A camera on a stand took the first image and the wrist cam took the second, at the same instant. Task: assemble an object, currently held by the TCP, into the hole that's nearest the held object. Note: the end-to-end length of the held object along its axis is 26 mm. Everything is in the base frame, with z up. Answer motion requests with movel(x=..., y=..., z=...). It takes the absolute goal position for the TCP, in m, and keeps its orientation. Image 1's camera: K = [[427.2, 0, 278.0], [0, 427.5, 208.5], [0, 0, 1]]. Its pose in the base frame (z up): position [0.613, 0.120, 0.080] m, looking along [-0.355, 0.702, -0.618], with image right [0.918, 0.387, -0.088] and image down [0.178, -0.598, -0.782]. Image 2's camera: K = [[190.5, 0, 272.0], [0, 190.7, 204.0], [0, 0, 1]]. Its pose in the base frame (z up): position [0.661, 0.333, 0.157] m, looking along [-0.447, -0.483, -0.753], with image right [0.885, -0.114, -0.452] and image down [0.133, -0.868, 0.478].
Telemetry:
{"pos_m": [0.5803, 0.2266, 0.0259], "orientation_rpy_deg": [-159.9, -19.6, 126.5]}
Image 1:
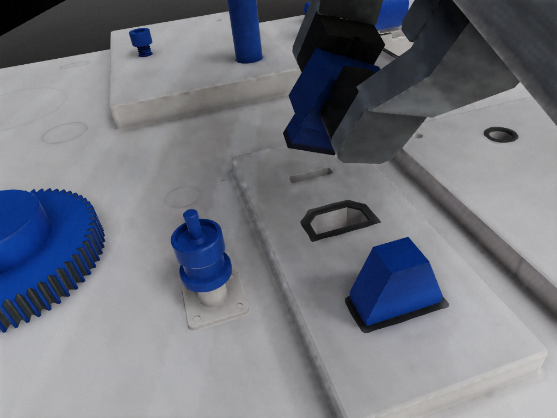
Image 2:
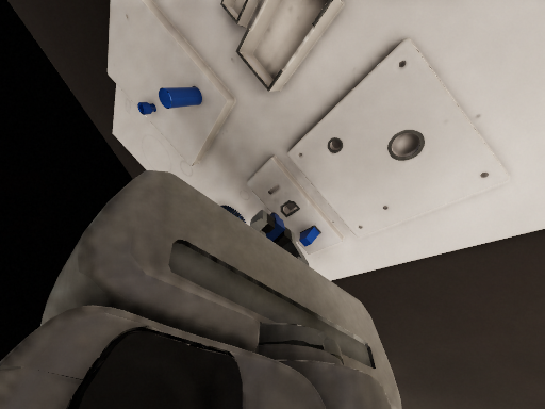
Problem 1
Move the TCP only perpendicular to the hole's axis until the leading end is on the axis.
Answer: movel(x=0.5897, y=0.2254, z=0.0259)
